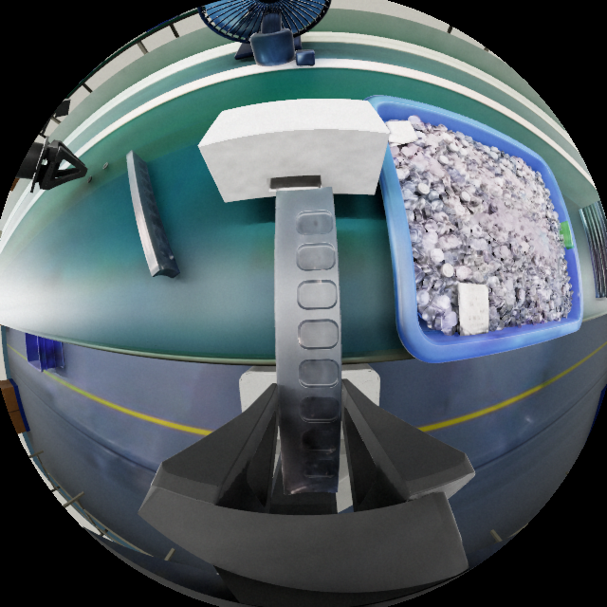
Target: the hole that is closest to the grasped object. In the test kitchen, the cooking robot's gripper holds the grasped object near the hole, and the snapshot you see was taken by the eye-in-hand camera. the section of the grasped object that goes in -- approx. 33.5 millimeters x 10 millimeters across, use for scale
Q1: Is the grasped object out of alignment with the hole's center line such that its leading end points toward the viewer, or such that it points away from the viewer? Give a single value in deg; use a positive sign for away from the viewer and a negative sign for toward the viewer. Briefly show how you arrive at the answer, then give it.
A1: Leading end at (304, 192)
50 mm back along its center line: (307, 270)
If it were straight, that would be at (305, 261)
The difference has a component of 10.3 px away from the viewer
At about 0.93 px/mm, that's 10.3 / 0.93 = 11.1 mm
Its rear end leans asin(11.1 / 50) = 13° that way, so its leading end points toward the viewer
Final answer: -13
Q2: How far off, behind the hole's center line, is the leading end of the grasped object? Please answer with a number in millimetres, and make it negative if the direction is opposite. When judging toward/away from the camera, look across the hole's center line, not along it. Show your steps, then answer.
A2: Leading end at (304, 192), hole at (294, 183)
Gap along the axis ≈ 11.9 mm
Pushed straight in, it lands at (304, 180)
Its miss has a component of 2.7 px toward the viewer
Scale that way ≈ 1.14 px/mm
Offset = 2.7 / 1.14 = 2.4 mm
Final answer: -2.4
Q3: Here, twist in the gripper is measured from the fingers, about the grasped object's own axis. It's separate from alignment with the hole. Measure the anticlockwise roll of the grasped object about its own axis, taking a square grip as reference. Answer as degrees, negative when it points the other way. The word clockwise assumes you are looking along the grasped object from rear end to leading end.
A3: 5
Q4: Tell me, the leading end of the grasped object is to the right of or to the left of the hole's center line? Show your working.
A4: Leading end at (304, 192), hole at (294, 183)
Gap along the axis ≈ 11.9 mm
Pushed straight in, it lands at (304, 180)
Its miss has a component of 10.1 px to the right
Scale that way ≈ 1.55 px/mm
Offset = 10.1 / 1.55 = 6.5 mm
Final answer: Right
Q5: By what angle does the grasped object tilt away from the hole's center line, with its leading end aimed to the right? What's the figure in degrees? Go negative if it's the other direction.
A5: -1
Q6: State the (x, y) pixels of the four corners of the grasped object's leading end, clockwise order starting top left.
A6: (275, 190), (332, 185), (332, 194), (279, 199)
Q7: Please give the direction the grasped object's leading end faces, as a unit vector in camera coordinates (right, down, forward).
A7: [-0.02, -0.99, 0.10]
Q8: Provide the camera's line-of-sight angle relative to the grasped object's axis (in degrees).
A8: 55
